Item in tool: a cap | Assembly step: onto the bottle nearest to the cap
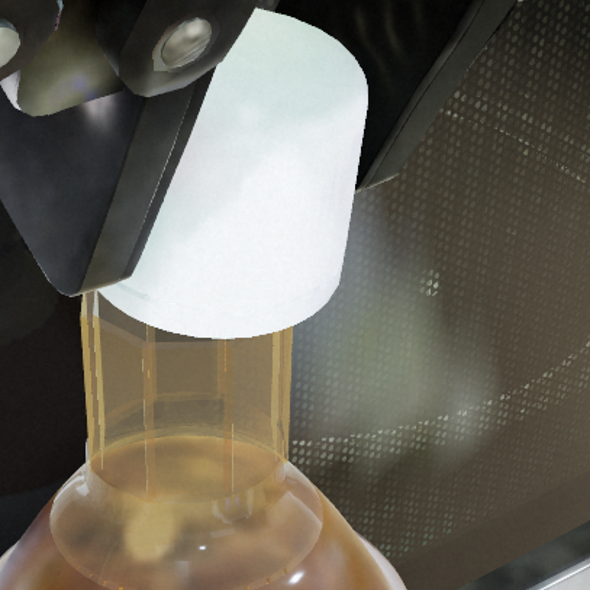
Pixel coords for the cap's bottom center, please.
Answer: [212, 256]

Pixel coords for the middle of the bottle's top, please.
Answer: [185, 293]

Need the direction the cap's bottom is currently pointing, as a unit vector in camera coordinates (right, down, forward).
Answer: [-0.06, 0.75, 0.66]

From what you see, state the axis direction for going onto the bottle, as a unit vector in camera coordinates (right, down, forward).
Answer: [0.00, 0.82, 0.57]

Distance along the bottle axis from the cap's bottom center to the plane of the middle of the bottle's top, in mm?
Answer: 4 mm

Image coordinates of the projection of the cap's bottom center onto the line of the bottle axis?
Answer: [185, 263]

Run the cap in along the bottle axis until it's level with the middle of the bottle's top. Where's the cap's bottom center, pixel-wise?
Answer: [212, 285]

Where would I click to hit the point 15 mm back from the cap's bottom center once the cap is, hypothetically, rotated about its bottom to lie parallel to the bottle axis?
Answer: [212, 134]

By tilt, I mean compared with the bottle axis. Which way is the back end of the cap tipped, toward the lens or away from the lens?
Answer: Toward the lens

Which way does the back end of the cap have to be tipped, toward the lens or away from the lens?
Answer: Away from the lens

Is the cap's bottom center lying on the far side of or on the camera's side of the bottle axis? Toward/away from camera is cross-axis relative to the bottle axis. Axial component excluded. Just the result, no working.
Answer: far side

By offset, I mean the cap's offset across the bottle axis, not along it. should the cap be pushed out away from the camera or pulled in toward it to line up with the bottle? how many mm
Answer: pulled in toward the camera, 2 mm

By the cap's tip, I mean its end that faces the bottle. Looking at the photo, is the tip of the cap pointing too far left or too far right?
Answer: It's pointing too far left.

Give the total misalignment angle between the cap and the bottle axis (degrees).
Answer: 8
